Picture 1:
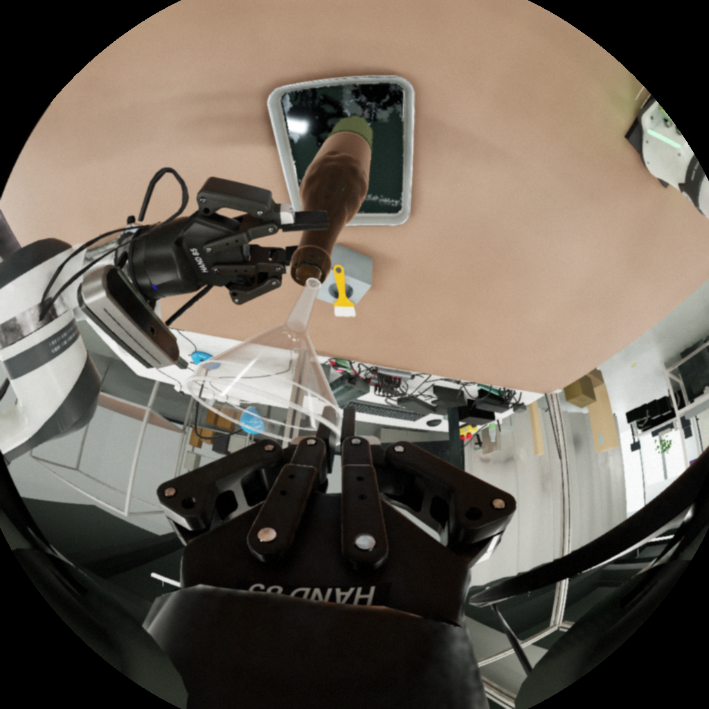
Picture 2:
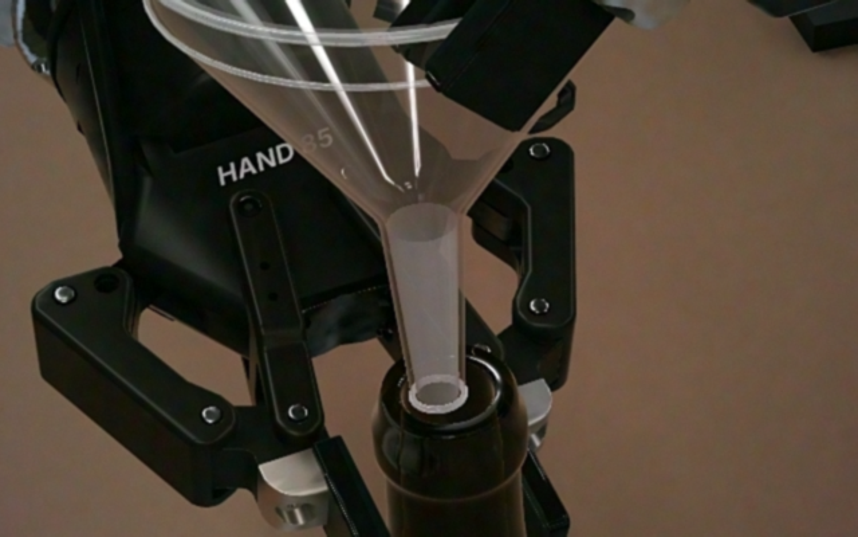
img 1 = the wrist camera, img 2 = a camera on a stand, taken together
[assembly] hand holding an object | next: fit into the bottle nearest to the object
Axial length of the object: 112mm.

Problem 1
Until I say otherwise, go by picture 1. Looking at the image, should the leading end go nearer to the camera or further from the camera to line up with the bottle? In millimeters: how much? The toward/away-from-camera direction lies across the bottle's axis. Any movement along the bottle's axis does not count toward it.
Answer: 2.9 mm nearer
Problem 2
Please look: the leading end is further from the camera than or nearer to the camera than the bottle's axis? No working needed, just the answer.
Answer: Further
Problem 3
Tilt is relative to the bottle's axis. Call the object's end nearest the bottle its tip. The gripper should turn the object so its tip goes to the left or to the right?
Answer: So the tip goes to the left.
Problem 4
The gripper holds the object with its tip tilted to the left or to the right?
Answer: The tip is tilted to the right.
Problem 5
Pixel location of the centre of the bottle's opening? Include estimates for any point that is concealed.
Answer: (307, 275)
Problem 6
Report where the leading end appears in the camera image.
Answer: (313, 283)
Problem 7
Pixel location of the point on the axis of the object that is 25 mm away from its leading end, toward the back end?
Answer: (303, 306)
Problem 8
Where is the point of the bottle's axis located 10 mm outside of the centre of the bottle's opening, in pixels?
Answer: (305, 284)
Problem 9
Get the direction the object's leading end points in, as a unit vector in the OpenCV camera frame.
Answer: [0.21, -0.84, 0.51]
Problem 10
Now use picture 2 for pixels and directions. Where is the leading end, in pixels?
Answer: (438, 397)
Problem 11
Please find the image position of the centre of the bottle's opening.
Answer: (447, 388)
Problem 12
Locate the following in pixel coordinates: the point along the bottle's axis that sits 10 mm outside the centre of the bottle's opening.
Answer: (445, 353)
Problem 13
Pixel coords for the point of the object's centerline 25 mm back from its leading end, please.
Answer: (428, 296)
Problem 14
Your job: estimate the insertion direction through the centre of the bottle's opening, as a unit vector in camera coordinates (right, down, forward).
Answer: [0.04, 0.75, 0.66]
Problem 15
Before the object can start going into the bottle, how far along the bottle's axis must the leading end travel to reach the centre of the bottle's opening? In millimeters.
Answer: 4.0 mm
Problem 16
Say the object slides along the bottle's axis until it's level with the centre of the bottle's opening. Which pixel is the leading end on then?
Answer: (439, 411)
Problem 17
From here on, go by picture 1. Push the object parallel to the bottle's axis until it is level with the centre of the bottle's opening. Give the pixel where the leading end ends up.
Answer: (314, 279)
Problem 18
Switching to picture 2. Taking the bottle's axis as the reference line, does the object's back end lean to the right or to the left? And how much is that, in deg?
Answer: 2° left
